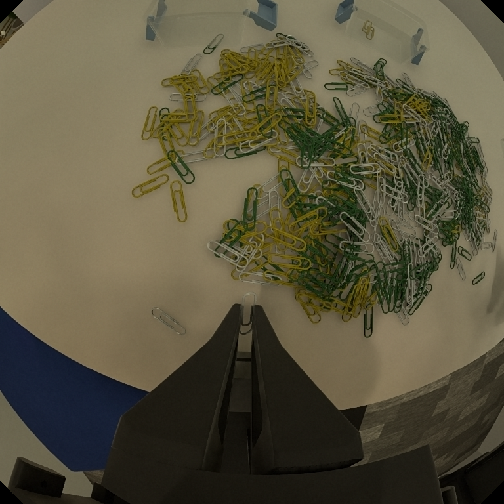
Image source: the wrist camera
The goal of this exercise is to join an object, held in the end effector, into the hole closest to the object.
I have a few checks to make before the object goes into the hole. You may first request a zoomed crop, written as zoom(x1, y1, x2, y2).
zoom(180, 280, 290, 390)
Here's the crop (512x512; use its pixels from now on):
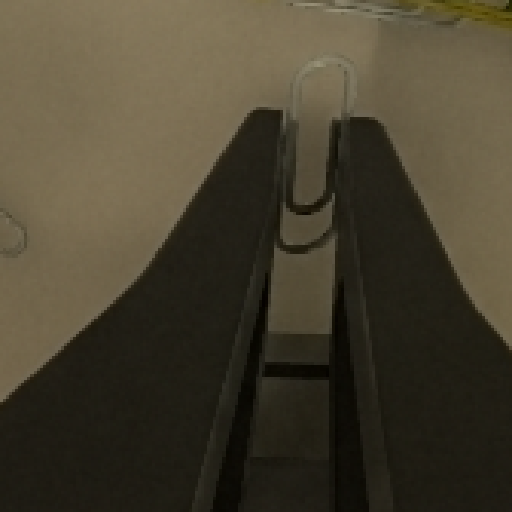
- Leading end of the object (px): (304, 252)
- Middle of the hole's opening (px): (290, 370)
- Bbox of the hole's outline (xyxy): [249, 361, 331, 379]
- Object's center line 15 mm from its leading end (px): (311, 160)
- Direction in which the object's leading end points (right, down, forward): [-0.07, 0.85, 0.52]
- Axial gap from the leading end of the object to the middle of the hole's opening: 16 mm
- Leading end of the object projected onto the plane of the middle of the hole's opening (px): (297, 348)
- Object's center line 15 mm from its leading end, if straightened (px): (313, 144)
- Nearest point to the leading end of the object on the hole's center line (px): (297, 273)

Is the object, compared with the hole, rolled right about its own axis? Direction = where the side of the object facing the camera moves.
Yes

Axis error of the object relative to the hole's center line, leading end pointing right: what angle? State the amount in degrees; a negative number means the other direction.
0

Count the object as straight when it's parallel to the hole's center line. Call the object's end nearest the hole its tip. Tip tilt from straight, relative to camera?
10° away from the camera.

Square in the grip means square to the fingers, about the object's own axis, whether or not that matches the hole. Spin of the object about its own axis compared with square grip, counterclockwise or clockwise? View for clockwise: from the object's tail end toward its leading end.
Counterclockwise

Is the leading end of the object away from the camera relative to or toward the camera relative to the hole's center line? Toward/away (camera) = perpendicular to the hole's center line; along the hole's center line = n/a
Away

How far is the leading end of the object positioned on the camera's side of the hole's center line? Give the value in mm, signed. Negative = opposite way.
-4
